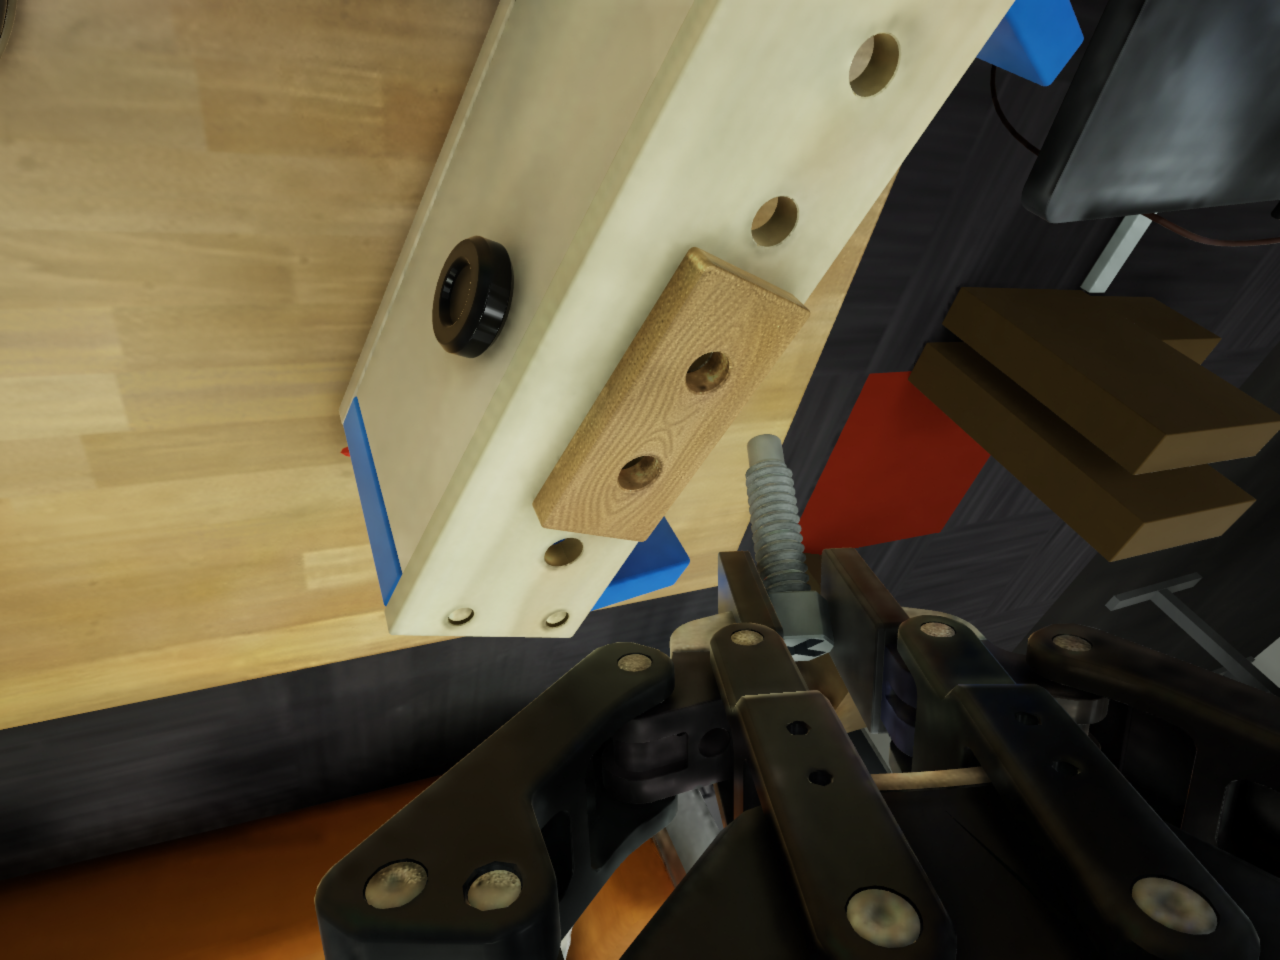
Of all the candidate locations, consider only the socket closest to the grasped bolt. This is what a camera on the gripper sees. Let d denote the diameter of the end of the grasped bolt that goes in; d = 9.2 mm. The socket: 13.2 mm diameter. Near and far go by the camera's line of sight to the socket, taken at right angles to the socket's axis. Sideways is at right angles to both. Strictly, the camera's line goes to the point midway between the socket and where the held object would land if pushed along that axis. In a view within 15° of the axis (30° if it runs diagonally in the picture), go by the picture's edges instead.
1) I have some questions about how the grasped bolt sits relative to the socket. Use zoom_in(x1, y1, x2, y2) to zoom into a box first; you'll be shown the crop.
zoom_in(630, 290, 900, 560)
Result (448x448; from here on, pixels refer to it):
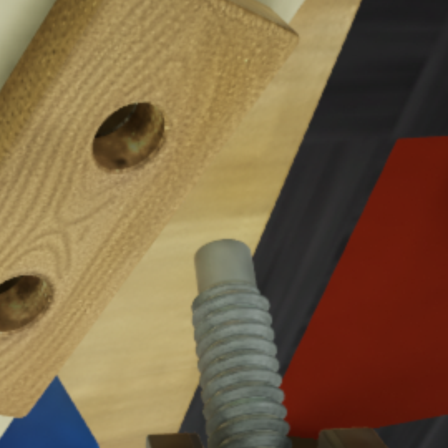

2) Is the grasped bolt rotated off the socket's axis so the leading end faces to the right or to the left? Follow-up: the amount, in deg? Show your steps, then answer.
Leading end at (221, 252)
30 mm back along its center line: (248, 438)
If it were straight, that would be at (334, 393)
The difference has a component of 95.6 px to the left
At about 7.51 px/mm, that's 95.6 / 7.51 = 12.7 mm
Its rear end leans asin(12.7 / 30) = 25° that way, so its leading end points to the right
Final answer: 25° right

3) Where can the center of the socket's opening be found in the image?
(130, 138)

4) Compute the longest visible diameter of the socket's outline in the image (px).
81

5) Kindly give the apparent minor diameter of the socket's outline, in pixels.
56

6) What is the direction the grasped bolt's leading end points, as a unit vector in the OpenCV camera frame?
[-0.04, -0.86, 0.50]

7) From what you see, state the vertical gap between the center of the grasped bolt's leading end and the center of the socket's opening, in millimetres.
29.6

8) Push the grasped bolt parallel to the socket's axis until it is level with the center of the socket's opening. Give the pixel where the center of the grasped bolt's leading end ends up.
(131, 140)
